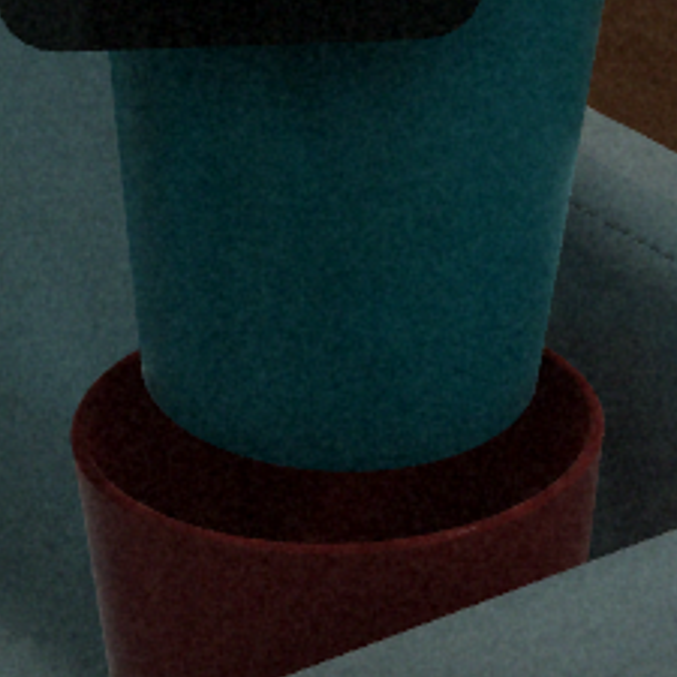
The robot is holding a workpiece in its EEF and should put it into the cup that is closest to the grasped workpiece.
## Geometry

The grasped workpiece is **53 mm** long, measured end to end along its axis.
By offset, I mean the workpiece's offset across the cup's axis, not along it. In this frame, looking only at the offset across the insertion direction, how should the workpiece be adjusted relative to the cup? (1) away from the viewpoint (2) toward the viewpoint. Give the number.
2
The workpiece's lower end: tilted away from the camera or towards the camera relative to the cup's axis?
Away
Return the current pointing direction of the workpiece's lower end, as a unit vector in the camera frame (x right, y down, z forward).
[-0.05, 0.89, 0.45]
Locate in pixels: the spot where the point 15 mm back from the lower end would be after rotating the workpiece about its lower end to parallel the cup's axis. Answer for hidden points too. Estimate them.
[336, 195]
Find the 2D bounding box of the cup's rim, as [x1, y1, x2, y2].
[88, 308, 587, 541]
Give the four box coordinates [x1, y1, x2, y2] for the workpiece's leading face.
[141, 273, 538, 473]
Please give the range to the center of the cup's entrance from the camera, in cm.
35.3 cm
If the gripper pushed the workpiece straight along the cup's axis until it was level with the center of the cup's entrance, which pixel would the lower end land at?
[340, 406]
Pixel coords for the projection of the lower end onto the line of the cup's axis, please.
[336, 381]
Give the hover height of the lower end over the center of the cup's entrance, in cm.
0.3
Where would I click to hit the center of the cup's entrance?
[337, 418]
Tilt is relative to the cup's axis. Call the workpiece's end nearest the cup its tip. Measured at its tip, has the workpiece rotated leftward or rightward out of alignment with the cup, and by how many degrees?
Leftward, 2.8°
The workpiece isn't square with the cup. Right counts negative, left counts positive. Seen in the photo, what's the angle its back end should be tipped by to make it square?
2.8°
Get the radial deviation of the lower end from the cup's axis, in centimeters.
0.2
